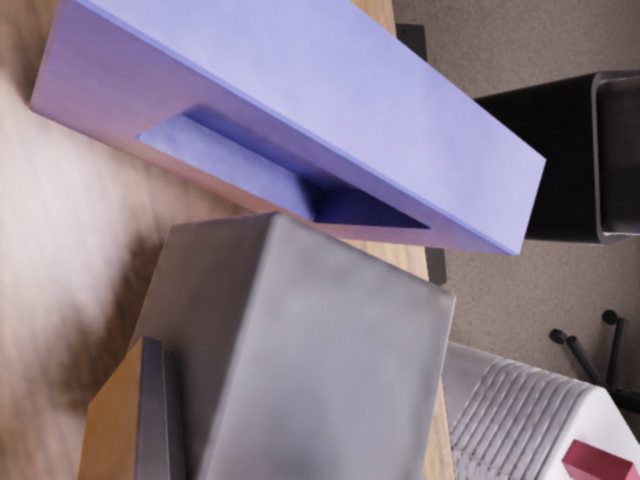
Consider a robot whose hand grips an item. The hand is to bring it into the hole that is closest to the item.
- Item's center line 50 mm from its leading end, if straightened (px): x=240, y=462
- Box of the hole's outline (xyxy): [132, 101, 433, 229]
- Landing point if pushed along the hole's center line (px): x=328, y=208
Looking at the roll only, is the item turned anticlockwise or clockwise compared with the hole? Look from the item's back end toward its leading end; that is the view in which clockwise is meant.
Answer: Clockwise
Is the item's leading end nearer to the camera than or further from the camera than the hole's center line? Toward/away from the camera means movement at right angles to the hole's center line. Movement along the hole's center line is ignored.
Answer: Further
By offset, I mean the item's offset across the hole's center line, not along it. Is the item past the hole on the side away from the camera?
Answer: Yes
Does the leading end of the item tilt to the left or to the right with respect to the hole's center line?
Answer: Left
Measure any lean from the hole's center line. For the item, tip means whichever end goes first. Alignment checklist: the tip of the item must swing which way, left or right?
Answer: right
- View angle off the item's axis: 79.0 degrees
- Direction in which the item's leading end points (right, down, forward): [0.25, -0.94, 0.23]
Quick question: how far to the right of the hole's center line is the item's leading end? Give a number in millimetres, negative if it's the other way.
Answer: 14
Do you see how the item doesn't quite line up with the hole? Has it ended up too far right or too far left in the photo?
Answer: It's ended up too far right.
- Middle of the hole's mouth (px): x=275, y=181
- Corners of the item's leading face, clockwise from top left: x=169, y=222, x=277, y=207, x=459, y=293, x=329, y=284
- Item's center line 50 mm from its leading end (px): x=254, y=472
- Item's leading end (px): x=311, y=257
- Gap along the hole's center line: 13 mm
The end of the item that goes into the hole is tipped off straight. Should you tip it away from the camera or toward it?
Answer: toward
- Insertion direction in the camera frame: [0.32, -0.94, 0.14]
